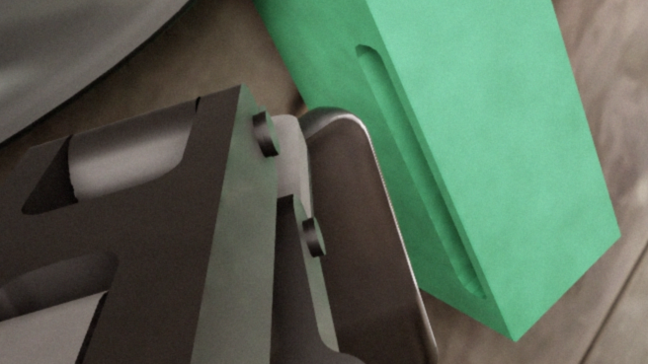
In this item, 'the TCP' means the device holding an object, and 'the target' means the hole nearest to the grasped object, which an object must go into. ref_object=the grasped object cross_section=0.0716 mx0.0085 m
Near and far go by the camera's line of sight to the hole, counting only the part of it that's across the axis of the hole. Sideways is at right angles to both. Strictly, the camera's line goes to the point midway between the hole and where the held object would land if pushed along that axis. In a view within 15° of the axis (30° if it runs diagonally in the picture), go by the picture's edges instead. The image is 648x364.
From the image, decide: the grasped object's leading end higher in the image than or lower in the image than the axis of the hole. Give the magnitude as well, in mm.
5 mm lower

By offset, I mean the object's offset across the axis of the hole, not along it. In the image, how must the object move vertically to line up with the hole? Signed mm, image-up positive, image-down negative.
+5 mm

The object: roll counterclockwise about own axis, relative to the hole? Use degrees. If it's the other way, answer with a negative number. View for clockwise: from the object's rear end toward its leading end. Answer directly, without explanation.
0

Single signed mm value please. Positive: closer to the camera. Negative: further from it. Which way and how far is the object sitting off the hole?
4

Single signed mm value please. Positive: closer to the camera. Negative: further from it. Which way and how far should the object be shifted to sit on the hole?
-4

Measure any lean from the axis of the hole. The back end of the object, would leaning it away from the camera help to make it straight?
Yes

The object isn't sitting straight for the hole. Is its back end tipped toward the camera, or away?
Toward

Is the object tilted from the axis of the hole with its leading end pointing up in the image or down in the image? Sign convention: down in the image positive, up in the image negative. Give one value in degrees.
0

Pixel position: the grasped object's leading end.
(395, 241)

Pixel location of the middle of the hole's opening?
(425, 183)

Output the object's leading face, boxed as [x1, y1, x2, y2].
[344, 109, 441, 352]

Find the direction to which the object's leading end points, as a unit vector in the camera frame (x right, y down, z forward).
[0.66, -0.52, 0.54]

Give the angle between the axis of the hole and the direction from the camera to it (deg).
67

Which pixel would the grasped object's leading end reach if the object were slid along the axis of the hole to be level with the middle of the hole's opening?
(447, 196)
